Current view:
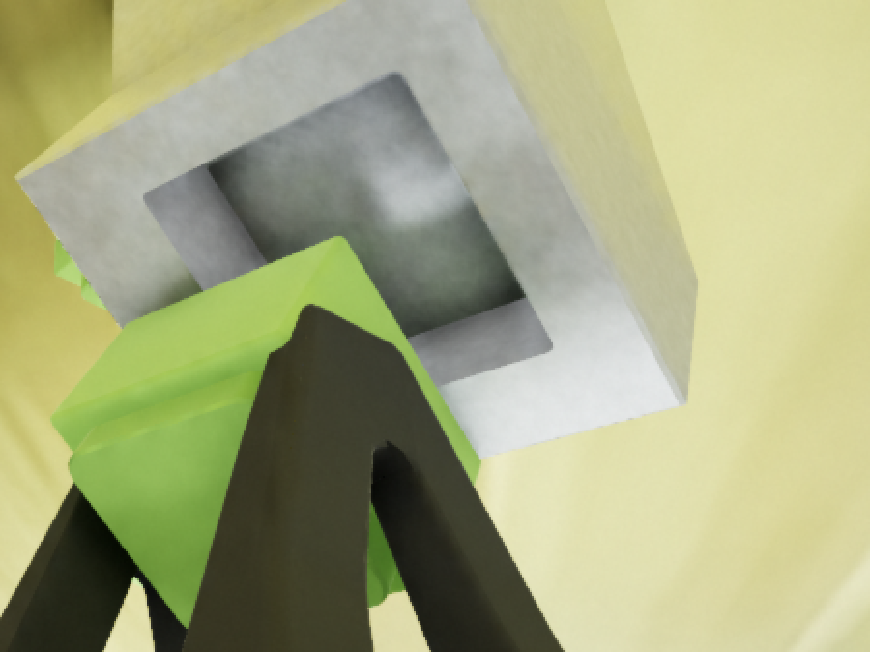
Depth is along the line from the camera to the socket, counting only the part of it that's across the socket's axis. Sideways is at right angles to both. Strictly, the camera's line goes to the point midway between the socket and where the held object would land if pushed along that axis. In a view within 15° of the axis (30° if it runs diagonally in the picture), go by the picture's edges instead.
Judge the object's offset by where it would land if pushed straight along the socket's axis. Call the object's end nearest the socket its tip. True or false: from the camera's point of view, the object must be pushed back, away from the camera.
False

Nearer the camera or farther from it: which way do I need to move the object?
Nearer the camera.
